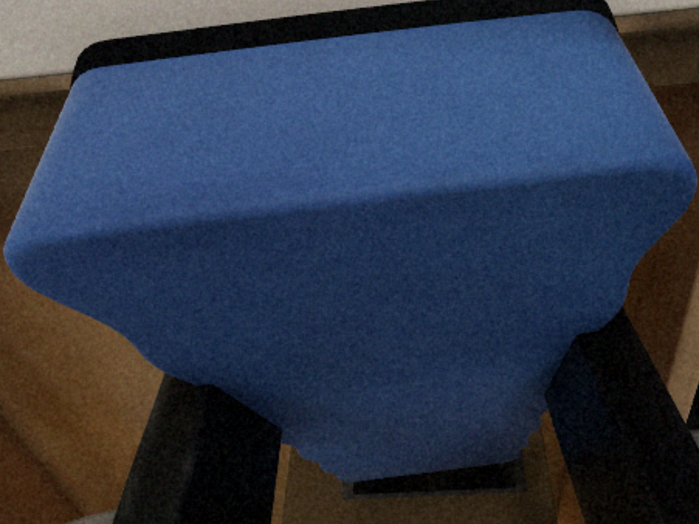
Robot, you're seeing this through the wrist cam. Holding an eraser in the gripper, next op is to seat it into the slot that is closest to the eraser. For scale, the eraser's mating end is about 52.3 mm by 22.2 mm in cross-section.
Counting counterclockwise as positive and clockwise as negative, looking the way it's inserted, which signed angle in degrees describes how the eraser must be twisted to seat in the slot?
-4.5°

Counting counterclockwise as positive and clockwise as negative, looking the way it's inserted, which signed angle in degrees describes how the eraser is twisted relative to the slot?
4.5°

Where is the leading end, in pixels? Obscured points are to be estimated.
(426, 435)

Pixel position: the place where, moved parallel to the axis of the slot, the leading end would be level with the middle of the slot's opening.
(428, 454)

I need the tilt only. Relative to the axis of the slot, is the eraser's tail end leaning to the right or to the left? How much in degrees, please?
left, 1.1°

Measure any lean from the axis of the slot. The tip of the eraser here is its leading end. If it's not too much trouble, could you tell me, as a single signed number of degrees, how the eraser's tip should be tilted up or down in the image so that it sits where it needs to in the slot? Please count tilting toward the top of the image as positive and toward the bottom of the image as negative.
-2.6°

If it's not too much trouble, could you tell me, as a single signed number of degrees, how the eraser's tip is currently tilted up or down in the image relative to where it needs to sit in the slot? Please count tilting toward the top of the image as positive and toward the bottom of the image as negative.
+2.6°

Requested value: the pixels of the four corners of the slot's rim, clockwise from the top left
(355, 421), (508, 414), (517, 487), (351, 494)

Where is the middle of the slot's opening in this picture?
(433, 453)

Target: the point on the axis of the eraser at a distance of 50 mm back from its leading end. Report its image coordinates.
(410, 370)

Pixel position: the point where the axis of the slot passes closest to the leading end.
(430, 434)

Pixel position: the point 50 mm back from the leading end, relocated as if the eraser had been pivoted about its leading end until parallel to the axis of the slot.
(415, 360)

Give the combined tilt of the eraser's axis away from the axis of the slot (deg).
2.8°
